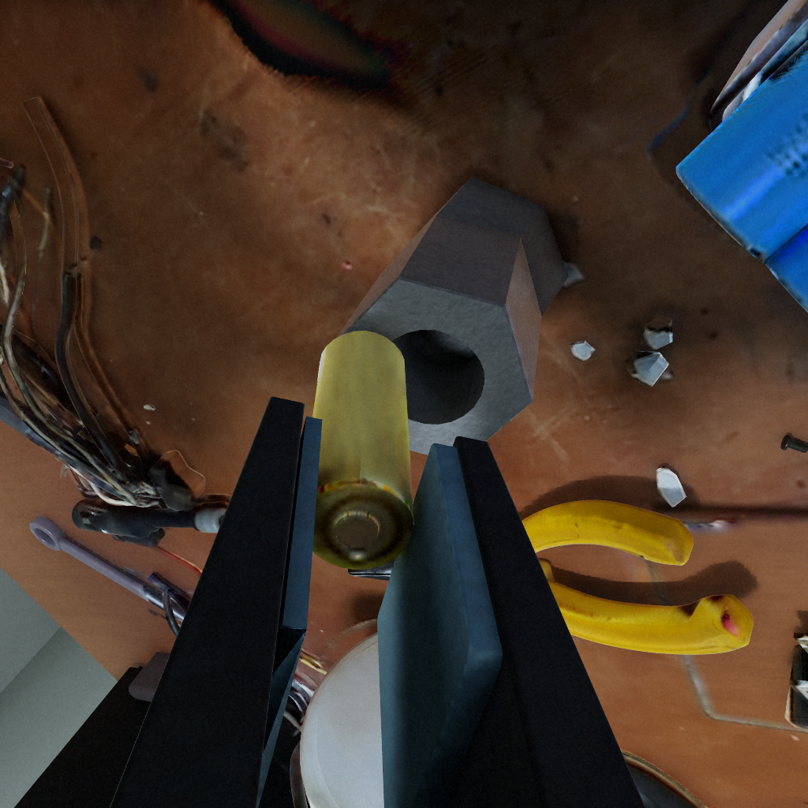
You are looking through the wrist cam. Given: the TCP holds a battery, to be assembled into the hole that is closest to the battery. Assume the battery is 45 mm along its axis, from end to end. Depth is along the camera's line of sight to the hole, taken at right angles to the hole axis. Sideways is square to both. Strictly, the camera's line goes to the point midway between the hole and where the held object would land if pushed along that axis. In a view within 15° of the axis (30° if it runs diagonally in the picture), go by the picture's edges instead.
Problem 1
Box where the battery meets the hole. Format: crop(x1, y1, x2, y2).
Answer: crop(210, 240, 580, 610)
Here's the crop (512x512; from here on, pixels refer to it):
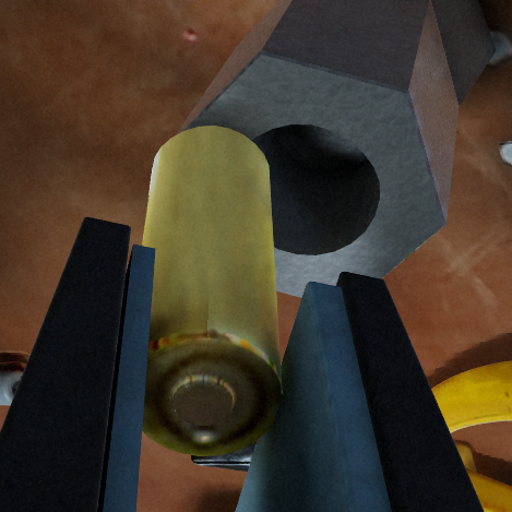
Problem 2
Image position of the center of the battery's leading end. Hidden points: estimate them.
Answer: (211, 171)
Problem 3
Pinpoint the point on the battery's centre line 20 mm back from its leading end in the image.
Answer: (208, 255)
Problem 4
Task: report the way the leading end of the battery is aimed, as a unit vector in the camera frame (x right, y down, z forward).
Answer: [-0.03, -0.49, 0.87]
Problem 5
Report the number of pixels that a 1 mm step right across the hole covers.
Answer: 8.0
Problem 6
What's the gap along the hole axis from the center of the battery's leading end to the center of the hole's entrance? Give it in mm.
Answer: 4.4 mm
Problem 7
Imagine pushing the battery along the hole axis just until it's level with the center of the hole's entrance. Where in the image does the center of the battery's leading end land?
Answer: (219, 157)
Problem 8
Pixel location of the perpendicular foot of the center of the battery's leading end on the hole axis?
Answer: (298, 202)
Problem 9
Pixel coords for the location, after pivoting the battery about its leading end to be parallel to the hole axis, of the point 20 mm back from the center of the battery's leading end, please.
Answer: (169, 243)
